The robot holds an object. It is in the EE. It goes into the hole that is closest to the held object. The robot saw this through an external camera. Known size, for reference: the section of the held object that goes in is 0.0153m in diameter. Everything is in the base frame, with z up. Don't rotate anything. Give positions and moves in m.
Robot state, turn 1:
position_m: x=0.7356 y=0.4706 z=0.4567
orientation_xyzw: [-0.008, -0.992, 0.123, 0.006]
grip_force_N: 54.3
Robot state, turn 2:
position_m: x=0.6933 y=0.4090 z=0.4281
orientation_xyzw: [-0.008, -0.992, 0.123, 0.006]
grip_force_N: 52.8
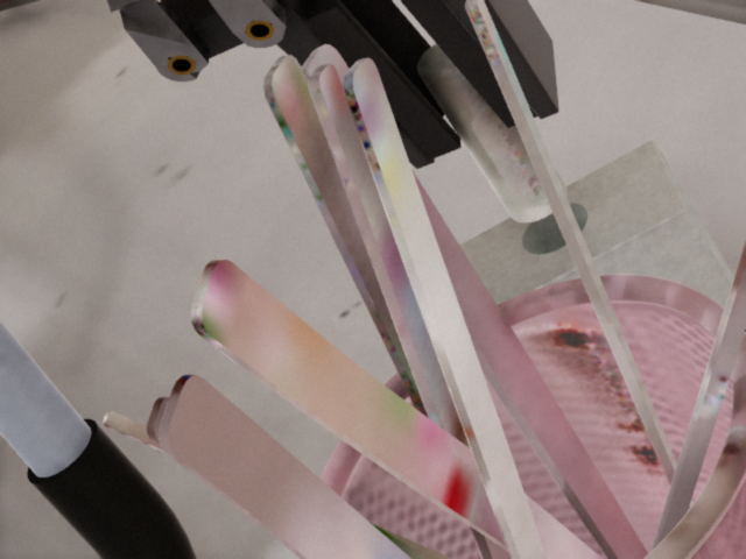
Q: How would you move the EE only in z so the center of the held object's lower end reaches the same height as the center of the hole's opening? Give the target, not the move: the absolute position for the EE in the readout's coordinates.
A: x=0.6933 y=0.4090 z=0.4206

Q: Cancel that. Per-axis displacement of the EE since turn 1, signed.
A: x=-0.0423 y=-0.0616 z=-0.0286

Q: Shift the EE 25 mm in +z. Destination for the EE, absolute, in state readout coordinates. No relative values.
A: x=0.6933 y=0.4090 z=0.4531

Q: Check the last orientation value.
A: [-0.008, -0.992, 0.123, 0.006]
